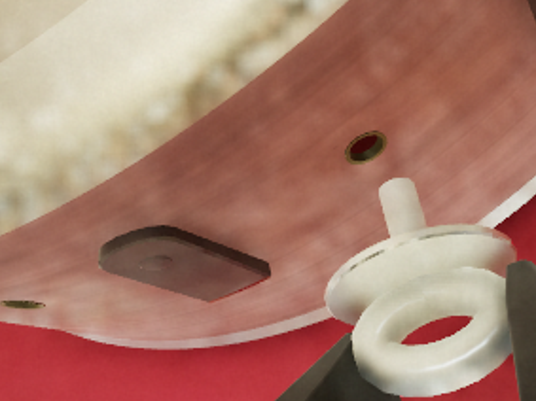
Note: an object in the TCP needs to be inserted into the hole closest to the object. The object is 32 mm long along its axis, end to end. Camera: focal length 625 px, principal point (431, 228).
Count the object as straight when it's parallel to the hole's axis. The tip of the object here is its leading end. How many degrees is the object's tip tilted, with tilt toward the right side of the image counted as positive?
12°
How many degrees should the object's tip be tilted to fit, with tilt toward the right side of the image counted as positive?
-12°
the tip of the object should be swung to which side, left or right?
left
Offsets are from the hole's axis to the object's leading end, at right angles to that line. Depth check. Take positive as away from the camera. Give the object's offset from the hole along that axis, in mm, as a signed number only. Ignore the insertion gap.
-8.0
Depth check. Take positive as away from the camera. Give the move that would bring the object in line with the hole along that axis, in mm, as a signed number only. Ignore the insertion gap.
+8.0
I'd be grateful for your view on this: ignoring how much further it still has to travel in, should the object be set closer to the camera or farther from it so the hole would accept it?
farther
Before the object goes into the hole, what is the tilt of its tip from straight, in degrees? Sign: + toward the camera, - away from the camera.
-4°
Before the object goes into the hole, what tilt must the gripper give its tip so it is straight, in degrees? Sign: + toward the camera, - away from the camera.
+4°
